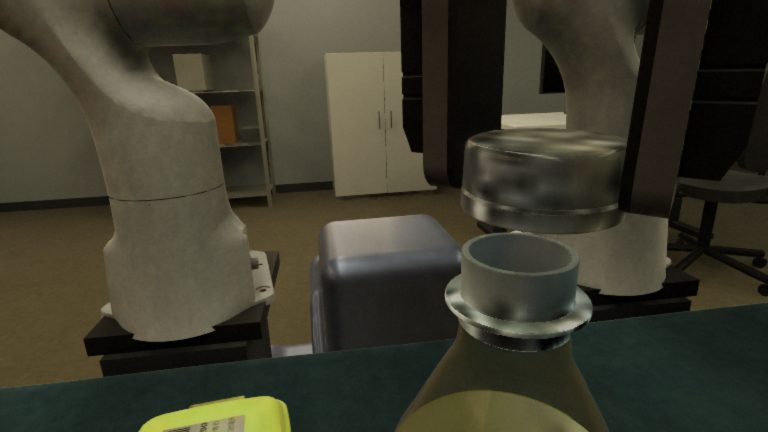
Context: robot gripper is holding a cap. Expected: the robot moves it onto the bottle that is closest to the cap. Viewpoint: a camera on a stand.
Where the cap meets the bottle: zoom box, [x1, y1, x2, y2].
[368, 30, 768, 430]
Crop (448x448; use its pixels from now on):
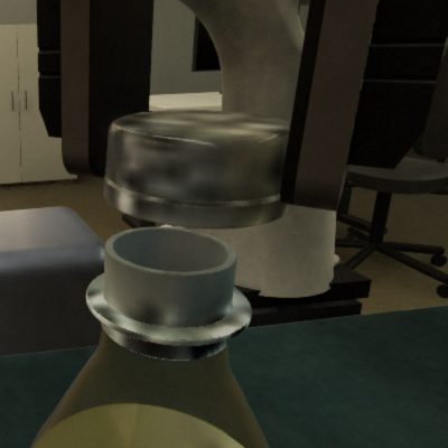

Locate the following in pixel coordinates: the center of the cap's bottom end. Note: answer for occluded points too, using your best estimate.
(191, 197)

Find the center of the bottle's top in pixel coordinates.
(168, 247)

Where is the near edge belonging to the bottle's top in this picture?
(166, 272)

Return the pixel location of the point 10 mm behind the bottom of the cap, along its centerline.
(196, 136)

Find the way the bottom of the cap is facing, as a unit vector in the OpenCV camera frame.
[0.03, 0.94, 0.33]

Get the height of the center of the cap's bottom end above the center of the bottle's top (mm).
14

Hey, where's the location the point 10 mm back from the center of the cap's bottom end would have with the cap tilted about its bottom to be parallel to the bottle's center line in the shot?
(195, 136)

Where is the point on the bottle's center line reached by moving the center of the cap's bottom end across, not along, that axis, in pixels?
(173, 177)

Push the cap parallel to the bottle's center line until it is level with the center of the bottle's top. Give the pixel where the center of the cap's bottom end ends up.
(185, 276)

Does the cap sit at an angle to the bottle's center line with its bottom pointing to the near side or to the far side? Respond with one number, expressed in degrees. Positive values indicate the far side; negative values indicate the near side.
2.0

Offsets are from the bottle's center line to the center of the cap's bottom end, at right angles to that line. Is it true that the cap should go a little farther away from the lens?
Yes

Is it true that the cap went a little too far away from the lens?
No
